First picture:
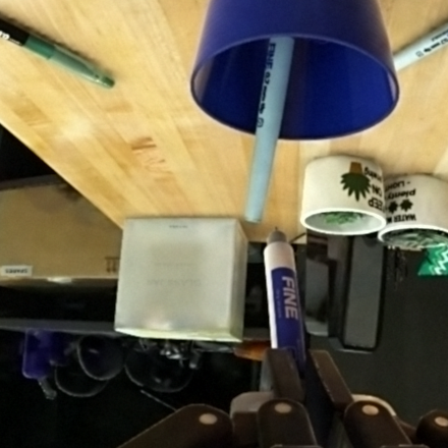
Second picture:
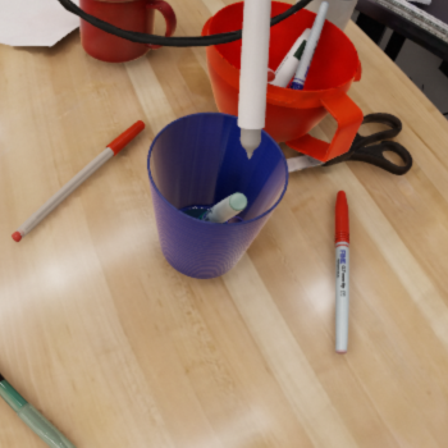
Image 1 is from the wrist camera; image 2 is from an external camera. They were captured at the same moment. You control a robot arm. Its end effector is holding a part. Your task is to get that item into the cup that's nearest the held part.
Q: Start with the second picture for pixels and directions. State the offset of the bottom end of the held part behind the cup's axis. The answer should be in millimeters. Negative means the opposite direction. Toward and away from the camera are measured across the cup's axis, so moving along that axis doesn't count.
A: -30
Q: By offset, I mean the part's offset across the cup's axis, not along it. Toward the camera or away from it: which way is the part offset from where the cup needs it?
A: Toward
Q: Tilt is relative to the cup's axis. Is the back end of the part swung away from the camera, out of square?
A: Yes
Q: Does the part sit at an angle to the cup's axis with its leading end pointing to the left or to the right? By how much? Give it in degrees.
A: right, 13°
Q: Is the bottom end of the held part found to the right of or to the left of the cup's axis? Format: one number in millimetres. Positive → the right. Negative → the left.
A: +14
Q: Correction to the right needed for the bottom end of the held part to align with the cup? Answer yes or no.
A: no
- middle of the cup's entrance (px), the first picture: (294, 96)
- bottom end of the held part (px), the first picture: (276, 226)
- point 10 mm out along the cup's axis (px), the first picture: (294, 118)
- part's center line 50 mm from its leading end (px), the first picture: (285, 321)
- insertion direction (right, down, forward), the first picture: [0.07, -0.99, 0.09]
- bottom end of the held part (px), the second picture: (249, 158)
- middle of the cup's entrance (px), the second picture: (219, 163)
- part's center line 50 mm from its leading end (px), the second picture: (254, 44)
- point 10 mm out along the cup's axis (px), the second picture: (221, 151)
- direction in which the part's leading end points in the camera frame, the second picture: [-0.05, 0.96, 0.29]
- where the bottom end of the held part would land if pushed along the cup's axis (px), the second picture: (232, 212)
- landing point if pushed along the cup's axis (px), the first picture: (279, 132)
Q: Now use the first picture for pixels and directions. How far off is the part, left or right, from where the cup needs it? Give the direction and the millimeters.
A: 6 mm left
